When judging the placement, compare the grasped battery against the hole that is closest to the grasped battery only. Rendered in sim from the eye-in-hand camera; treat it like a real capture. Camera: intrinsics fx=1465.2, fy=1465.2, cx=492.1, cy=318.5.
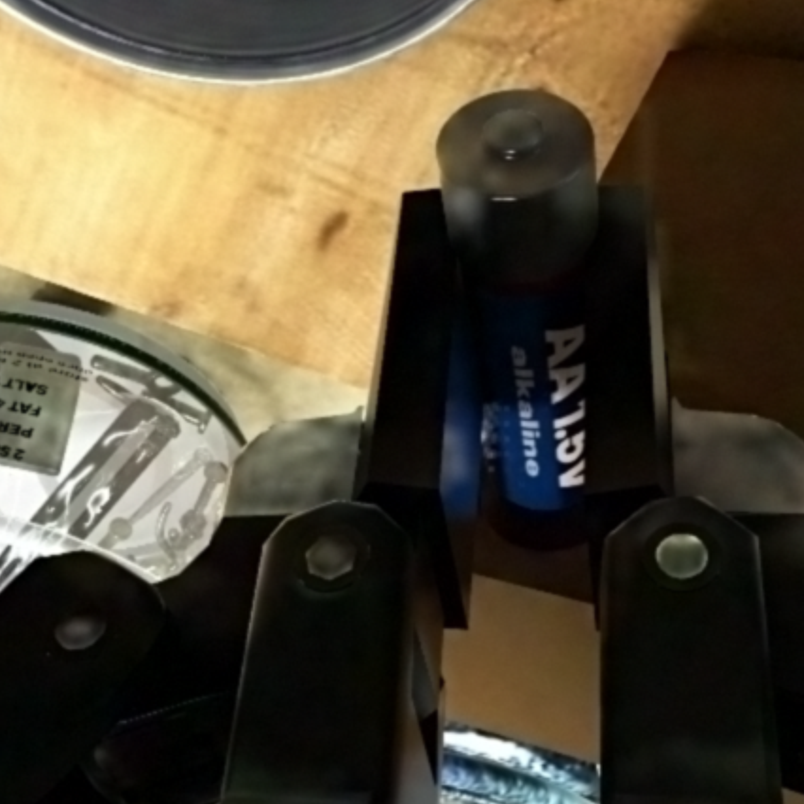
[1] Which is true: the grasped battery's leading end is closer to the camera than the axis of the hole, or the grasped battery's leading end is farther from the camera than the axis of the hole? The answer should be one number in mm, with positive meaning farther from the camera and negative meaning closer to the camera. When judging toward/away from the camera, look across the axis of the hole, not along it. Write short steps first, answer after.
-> Leading end at [548, 460], hole at [553, 492]
Gap along the axis ≈ 3.5 mm
Pushed straight in, it lands at [551, 479]
Its miss has a component of 12.2 px farther from the camera
Scale that way ≈ 6.8 px/mm
Offset = 12.2 / 6.8 = 1.8 mm
Answer: +1.8
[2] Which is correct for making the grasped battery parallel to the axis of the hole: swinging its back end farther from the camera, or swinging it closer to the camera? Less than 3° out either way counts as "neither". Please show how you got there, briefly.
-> If it were straight, the grasped battery would be seen about 41° from end-on
It's seen about 35° from end-on
Its back end leans 41 - 35 = 6° closer to the camera, so its leading end points farther from the camera
Answer: Farther
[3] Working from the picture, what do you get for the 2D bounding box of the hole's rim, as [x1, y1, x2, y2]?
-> [481, 437, 625, 550]
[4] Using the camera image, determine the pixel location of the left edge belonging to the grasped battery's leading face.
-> [486, 470]
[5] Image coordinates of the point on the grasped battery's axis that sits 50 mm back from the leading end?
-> [513, 130]
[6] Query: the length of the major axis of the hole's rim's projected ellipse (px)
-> 145 px
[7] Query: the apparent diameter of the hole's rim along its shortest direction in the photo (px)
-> 112 px
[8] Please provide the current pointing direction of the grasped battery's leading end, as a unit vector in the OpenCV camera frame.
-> [0.09, 0.64, 0.76]
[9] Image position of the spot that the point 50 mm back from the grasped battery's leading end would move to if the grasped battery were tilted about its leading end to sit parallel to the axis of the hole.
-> [479, 97]
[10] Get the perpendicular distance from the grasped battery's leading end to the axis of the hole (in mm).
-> 1.8 mm
